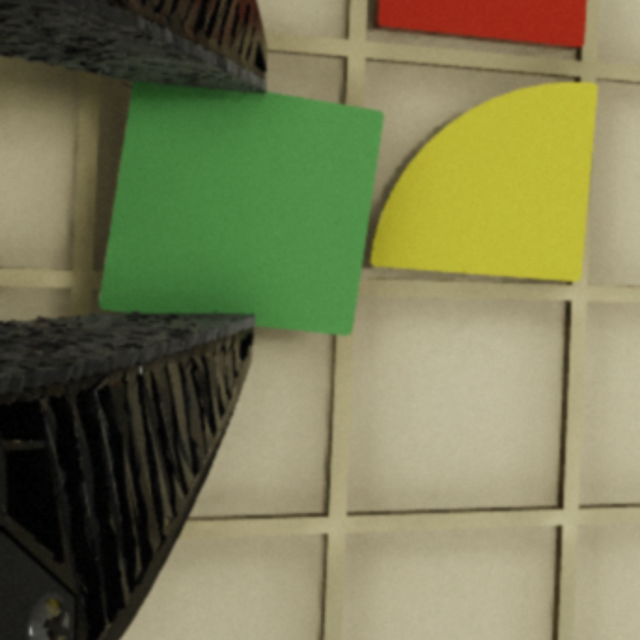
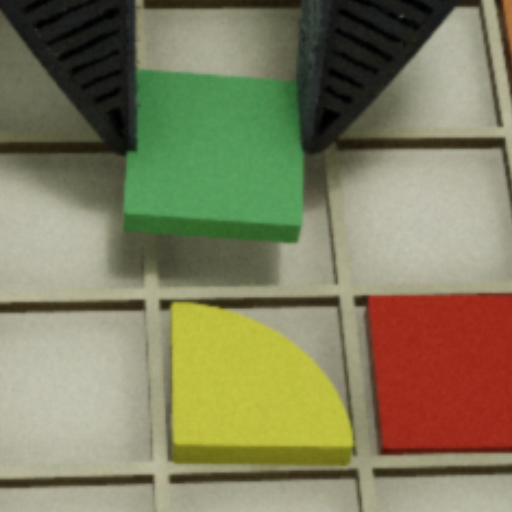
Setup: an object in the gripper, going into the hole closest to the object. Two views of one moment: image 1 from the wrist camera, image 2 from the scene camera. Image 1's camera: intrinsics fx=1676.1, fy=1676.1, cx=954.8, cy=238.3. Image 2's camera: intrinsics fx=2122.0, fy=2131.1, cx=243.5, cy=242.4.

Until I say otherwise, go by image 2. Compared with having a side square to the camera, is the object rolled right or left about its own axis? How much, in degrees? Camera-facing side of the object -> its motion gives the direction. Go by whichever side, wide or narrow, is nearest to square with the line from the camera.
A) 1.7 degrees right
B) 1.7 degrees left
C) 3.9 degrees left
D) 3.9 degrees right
D
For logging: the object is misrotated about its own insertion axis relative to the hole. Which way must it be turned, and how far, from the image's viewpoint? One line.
counterclockwise 5.5 degrees
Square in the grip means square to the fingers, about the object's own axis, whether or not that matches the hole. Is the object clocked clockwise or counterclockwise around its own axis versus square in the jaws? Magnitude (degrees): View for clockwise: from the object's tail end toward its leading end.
5.3 degrees clockwise
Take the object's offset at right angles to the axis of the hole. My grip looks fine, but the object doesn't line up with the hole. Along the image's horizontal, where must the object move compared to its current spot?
To the right of it.
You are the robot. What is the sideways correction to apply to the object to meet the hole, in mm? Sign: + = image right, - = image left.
+5 mm
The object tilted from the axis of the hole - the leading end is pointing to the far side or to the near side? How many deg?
0.6 degrees to the far side
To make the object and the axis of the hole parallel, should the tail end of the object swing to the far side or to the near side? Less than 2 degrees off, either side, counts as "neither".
neither
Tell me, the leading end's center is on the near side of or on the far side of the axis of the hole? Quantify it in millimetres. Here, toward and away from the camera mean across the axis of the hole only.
2 mm to the near side
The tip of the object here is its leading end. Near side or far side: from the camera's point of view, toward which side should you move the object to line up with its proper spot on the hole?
Far side
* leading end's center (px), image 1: [242, 207]
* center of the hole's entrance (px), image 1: [224, 160]
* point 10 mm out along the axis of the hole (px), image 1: [229, 157]
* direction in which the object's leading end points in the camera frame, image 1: [-0.47, -0.01, 0.88]
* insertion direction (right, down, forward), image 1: [-0.46, -0.01, 0.89]
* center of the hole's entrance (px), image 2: [242, 211]
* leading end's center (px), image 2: [213, 164]
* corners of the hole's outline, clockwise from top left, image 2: [149, 139], [323, 138], [339, 285], [157, 288]
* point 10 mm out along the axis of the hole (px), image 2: [248, 175]
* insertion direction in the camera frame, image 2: [-0.08, 0.54, 0.84]
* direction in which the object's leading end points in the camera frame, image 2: [-0.08, 0.53, 0.84]
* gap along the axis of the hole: 15 mm
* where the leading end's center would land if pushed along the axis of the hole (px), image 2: [207, 218]
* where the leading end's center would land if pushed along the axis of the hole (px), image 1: [233, 207]
